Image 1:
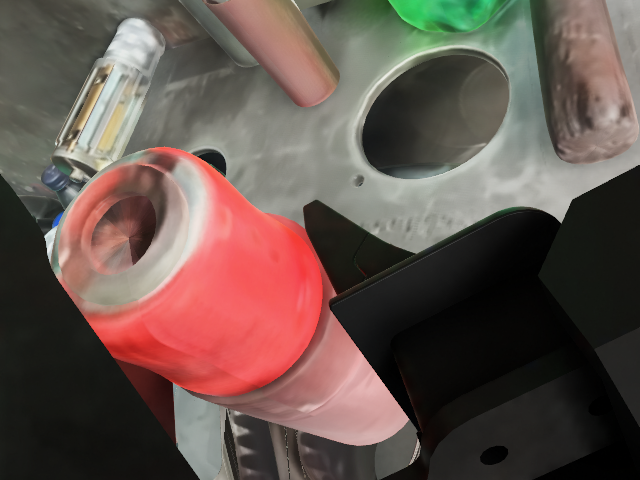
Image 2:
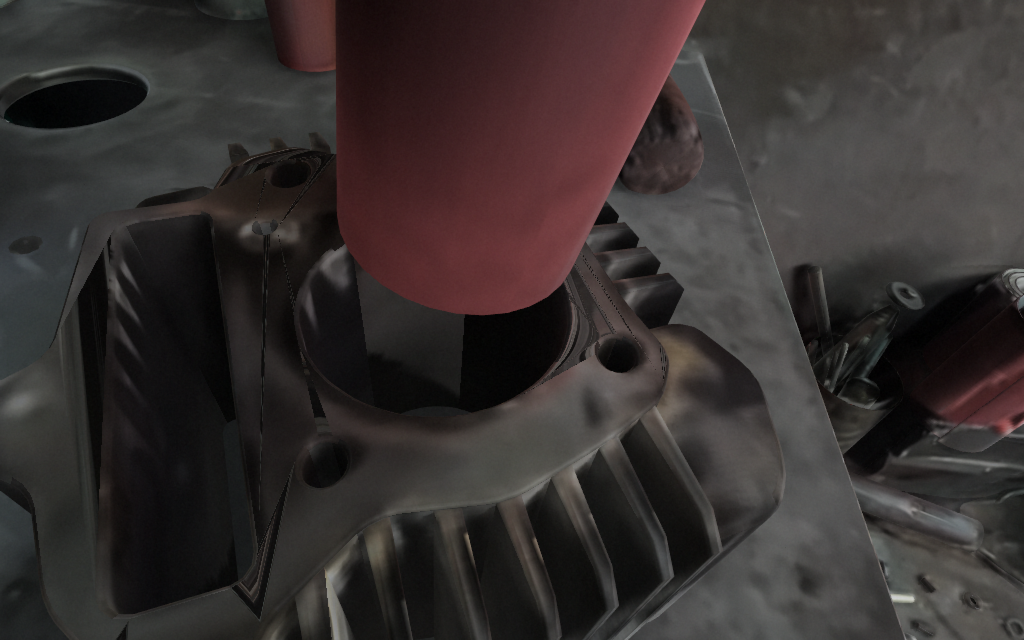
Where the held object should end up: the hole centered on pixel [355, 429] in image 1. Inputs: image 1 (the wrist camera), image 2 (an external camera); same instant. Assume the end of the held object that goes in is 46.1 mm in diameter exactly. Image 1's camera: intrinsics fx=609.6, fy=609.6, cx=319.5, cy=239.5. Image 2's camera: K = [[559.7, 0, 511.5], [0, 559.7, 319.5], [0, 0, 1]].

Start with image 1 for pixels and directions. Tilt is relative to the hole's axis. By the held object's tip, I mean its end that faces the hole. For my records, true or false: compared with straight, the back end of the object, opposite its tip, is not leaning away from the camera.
True
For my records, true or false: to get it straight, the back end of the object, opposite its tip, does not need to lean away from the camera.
False
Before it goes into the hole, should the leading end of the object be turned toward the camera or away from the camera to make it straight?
toward
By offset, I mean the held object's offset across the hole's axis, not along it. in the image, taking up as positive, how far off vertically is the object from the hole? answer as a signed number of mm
+16.5 mm
